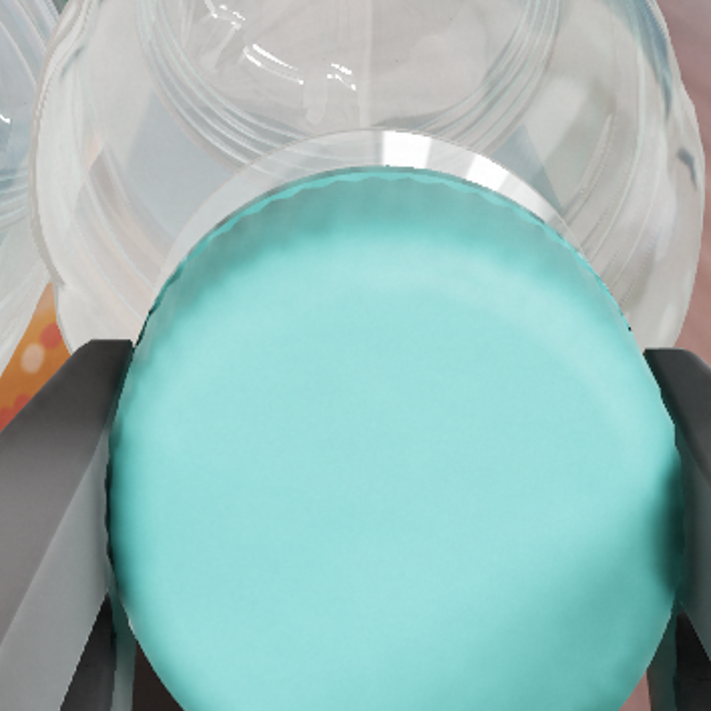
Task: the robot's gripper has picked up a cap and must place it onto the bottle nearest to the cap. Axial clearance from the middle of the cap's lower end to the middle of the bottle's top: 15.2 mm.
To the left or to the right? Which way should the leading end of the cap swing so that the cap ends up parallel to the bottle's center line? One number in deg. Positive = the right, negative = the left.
0
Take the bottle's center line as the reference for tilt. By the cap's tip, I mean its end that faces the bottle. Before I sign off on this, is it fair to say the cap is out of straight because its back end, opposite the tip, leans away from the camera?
No
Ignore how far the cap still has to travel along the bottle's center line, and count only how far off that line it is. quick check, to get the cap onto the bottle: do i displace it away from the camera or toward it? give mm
away from the camera, 2.0 mm
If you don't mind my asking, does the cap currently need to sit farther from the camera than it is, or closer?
farther
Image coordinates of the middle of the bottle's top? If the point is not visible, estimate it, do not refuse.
(376, 362)
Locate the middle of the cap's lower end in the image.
(384, 424)
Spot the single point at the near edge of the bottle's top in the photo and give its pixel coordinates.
(356, 131)
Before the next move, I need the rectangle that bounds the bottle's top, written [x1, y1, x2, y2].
[142, 130, 614, 588]
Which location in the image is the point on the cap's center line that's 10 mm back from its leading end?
(389, 484)
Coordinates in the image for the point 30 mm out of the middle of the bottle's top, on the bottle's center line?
(394, 579)
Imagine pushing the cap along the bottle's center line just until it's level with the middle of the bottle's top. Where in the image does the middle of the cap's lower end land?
(376, 333)
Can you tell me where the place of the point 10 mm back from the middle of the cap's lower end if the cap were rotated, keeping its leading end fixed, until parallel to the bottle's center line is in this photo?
(391, 499)
